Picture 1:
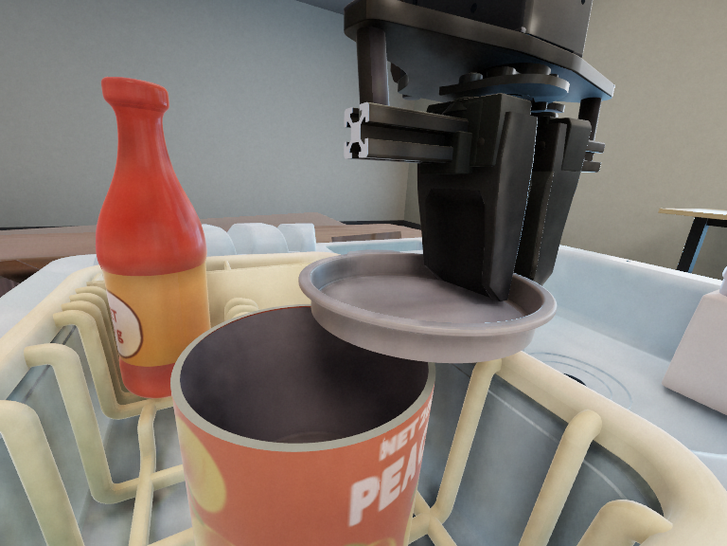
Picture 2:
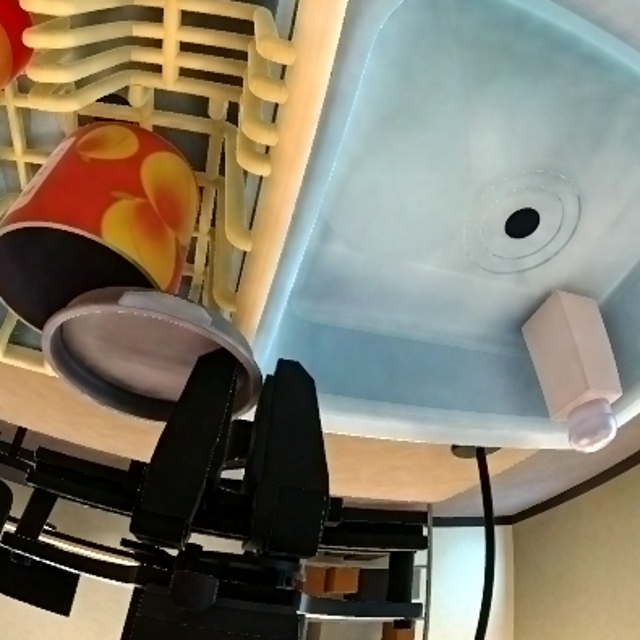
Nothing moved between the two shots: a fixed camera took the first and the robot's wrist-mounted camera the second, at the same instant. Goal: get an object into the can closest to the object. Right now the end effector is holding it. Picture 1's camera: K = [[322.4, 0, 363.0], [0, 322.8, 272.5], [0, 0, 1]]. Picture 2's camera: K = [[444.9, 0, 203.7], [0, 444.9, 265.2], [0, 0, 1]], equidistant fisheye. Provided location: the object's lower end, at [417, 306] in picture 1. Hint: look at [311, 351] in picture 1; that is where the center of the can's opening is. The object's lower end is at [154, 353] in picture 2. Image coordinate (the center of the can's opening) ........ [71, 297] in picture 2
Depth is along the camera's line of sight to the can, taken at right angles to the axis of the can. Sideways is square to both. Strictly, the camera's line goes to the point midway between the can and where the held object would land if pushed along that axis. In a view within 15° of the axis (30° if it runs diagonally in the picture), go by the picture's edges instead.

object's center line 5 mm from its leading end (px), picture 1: [419, 290]
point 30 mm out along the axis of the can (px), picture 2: [35, 380]
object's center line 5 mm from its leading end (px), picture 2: [150, 367]
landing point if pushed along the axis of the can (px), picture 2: [162, 326]
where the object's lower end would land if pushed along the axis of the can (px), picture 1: [413, 338]

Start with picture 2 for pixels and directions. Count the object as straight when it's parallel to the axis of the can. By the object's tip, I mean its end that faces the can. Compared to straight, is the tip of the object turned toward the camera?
No

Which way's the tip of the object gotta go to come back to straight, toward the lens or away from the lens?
Toward

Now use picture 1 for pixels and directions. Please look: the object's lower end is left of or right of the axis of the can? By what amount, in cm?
right, 2.76 cm
